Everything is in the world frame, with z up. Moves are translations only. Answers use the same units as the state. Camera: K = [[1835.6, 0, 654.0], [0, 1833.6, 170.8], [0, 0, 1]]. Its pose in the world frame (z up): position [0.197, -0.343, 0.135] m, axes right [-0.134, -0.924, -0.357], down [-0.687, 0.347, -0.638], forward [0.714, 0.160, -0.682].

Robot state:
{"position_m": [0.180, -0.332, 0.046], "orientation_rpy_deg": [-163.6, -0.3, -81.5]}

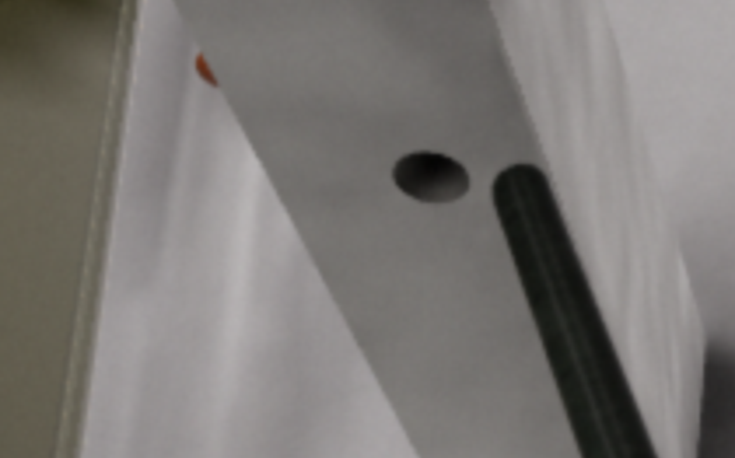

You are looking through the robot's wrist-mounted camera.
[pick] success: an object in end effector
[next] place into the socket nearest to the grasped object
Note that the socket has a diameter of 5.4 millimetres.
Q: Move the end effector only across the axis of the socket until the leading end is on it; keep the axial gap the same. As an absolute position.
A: [0.182, -0.324, 0.043]
